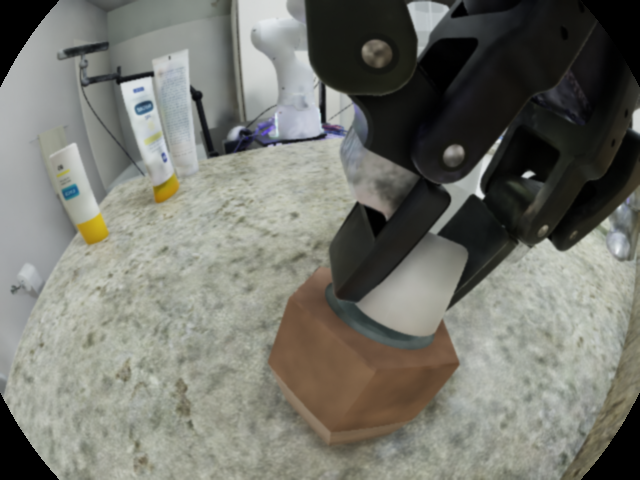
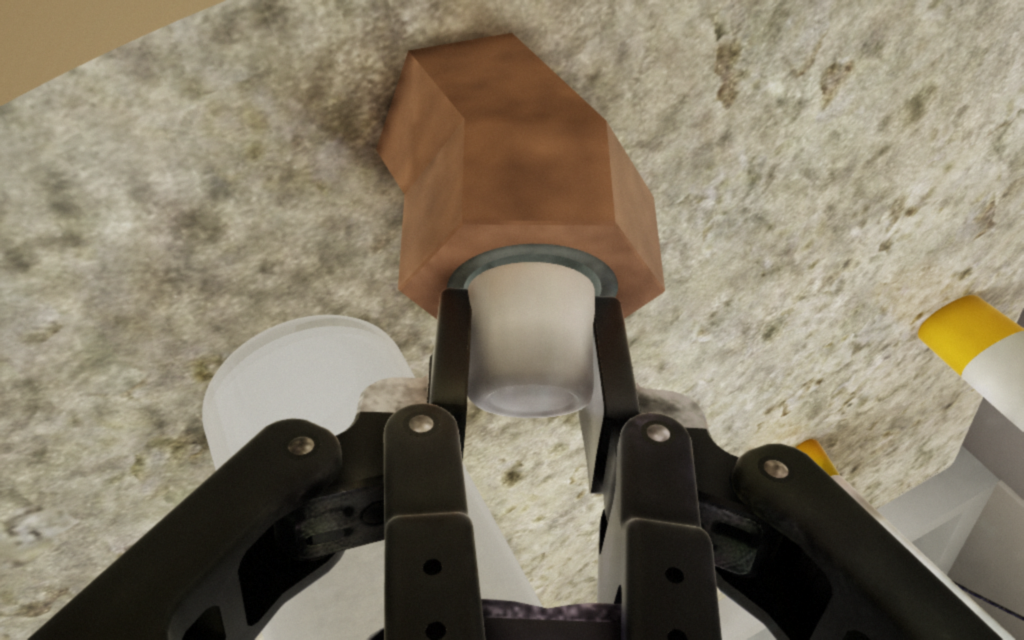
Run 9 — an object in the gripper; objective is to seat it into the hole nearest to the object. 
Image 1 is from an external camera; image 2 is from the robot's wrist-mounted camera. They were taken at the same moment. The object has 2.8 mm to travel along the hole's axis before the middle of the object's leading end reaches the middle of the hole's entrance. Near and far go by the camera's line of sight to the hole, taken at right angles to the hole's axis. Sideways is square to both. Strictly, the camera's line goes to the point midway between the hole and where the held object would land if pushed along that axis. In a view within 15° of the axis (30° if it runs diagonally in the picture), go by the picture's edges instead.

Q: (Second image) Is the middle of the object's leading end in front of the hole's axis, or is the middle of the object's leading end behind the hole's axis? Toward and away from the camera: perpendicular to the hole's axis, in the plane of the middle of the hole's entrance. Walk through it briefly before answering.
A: The second image: leading end at x=530, y=291, hole at x=532, y=292
The first image: leading end at x=394, y=311, hole at x=381, y=309
Let g be the gap along the axis, d the offset away from the second image's camera, and s the offset to the right in the second image
s ≈ -0.3 mm
In the second image it looks -0.2 mm out along the axis: 0.86 g + 0.52 d = -0.2
In the first image it looks 3.6 mm across the axis (right is positive): -0.69 d - 0.72 s = 3.6
Solving: g = 2.7 mm, d = -4.9 mm
Answer: in front

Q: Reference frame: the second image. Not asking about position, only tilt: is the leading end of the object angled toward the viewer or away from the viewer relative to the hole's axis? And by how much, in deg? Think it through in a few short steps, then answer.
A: Leading end at x=530, y=291
20 mm back along its center line: x=531, y=381
If it were straight, that would be at x=533, y=378
The difference has a component of 3.5 px away from the viewer
At about 2.11 px/mm, that's 3.5 / 2.11 = 1.7 mm
Its tail end leans asin(1.7 / 20) = 5° that way, so its leading end points toward the viewer
Answer: toward, 5 deg

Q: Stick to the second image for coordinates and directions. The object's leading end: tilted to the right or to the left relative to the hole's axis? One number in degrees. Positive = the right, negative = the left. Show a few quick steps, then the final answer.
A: Leading end at x=530, y=291
20 mm back along its center line: x=531, y=381
If it were straight, that would be at x=533, y=378
The difference has a component of 1.7 px to the left
At about 5.06 px/mm, that's 1.7 / 5.06 = 0.3 mm
Its tail end leans asin(0.3 / 20) = 1° that way, so its leading end points to the right
Answer: 1
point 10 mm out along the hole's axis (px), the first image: x=395, y=281
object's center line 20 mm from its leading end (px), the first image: x=422, y=246
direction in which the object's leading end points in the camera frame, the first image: [-0.32, 0.93, 0.17]
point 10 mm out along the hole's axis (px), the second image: x=533, y=333
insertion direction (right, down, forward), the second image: [-0.01, -0.87, 0.48]
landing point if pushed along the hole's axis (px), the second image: x=530, y=280
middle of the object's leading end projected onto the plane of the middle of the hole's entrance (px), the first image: x=390, y=319
